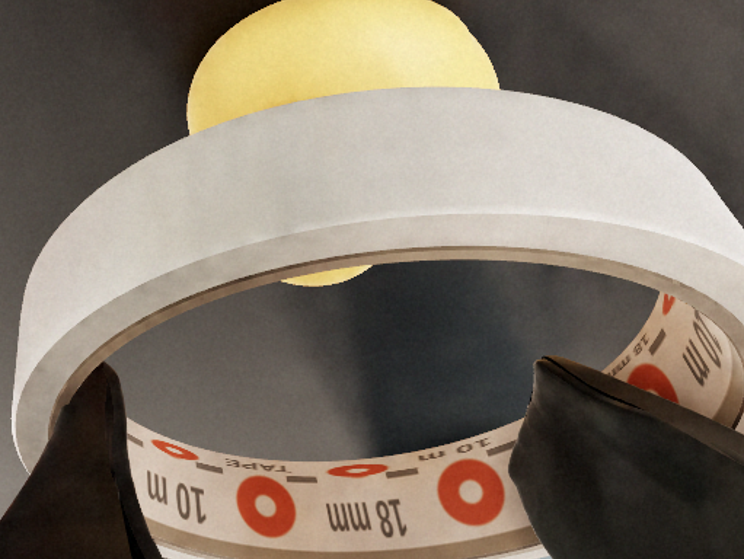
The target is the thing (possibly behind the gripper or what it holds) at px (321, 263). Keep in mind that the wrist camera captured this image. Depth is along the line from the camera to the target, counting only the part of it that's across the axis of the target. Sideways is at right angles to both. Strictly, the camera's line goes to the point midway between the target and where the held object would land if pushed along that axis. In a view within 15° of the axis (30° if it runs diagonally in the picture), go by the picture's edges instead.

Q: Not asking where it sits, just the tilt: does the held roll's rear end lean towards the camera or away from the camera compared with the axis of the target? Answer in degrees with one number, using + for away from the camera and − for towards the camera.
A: -1.1
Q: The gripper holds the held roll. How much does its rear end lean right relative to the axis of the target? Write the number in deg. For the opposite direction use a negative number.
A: -0.5
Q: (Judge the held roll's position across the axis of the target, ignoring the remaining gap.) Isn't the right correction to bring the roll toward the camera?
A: Yes
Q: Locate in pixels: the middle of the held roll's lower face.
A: [338, 331]
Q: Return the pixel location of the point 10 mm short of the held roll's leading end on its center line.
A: [354, 396]
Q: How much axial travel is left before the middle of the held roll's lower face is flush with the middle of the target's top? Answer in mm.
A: 9 mm
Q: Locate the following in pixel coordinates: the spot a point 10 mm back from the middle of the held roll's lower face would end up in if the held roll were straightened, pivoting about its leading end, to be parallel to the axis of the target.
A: [355, 396]
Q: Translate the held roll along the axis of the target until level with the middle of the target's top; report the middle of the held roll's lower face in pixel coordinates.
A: [325, 278]
